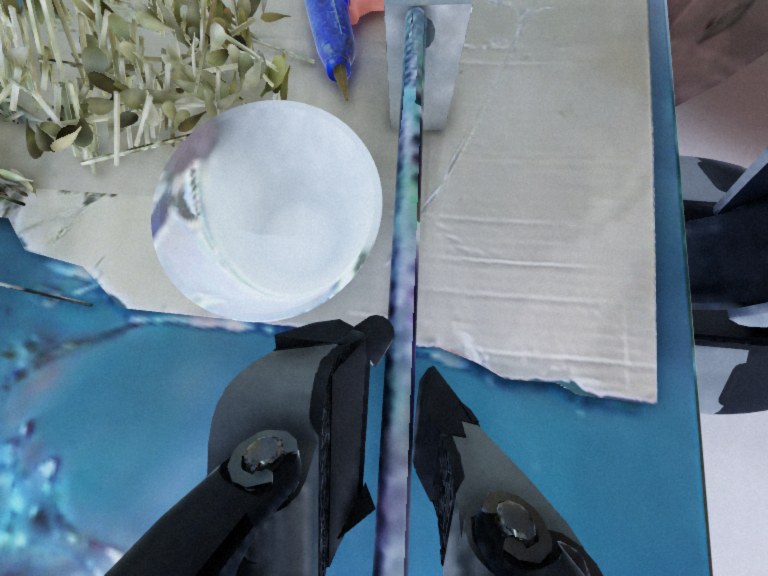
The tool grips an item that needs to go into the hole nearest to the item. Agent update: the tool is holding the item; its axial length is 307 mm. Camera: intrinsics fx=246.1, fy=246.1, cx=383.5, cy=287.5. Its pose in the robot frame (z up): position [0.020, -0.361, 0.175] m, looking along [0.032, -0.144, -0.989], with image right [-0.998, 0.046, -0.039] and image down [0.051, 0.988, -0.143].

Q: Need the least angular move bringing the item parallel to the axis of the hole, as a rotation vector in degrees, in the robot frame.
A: [-2, 0, 0]
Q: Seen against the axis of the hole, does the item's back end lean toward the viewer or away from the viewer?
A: Toward
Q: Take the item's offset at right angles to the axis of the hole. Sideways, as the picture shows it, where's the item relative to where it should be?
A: Too far left
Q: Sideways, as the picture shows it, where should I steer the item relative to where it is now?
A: Further right
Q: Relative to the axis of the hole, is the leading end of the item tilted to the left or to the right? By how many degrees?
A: 1 degree left
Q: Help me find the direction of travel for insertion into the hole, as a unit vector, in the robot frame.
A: [-0.11, -0.99, 0.00]
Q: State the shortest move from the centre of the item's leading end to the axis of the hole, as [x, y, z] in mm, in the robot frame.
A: [-2.6, 0.3, -7.5]
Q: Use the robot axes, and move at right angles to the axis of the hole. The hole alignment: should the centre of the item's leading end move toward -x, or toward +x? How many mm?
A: 2.6 mm -x
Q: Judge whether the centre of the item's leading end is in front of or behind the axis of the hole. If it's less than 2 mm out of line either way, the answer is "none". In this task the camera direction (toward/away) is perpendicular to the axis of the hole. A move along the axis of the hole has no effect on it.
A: In front
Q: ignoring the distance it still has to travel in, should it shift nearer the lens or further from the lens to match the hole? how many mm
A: further from the lens, 7.6 mm
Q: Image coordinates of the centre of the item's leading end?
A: (415, 21)
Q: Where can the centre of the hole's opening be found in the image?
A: (419, 34)
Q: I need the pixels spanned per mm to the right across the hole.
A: 2.0
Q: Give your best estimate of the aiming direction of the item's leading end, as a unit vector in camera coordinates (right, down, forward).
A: [0.06, -0.98, 0.18]
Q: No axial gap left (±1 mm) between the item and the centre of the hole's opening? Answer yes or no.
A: No
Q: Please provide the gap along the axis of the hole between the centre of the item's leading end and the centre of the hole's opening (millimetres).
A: 3.0
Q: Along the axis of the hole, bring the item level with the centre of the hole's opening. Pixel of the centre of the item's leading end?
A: (416, 15)
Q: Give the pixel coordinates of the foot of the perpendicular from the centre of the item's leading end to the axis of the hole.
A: (419, 39)
